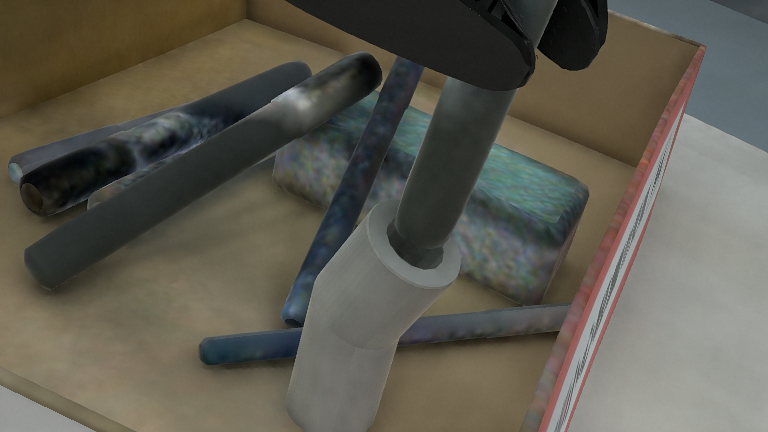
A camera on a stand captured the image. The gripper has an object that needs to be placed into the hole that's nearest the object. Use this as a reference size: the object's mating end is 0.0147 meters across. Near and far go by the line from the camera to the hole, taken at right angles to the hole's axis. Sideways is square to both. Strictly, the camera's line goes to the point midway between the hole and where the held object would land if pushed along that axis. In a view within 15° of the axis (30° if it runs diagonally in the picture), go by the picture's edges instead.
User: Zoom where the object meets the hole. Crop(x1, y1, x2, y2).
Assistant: crop(350, 80, 640, 370)
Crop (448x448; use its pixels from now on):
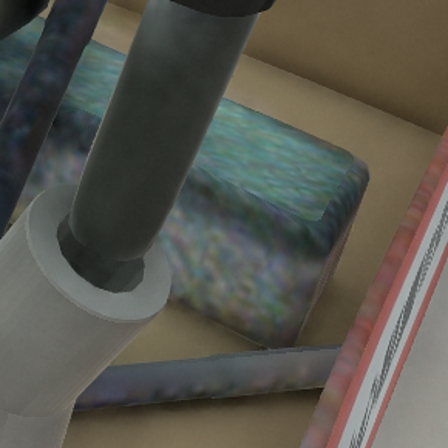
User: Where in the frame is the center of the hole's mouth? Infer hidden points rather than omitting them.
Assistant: [101, 250]
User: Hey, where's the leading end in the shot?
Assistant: [108, 235]
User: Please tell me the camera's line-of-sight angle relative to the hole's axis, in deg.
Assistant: 51
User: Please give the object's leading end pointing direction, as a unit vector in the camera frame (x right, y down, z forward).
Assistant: [-0.27, 0.71, 0.66]
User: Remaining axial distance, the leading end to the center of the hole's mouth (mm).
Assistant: 1.6 mm
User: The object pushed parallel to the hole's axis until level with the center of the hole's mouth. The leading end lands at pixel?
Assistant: [102, 241]
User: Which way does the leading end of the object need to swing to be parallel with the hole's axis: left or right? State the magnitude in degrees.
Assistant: 14° left
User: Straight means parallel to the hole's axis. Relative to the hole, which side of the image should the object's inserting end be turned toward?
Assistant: Left
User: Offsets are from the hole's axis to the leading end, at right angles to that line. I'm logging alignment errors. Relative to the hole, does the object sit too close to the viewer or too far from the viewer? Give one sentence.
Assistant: It sits too far from the viewer.
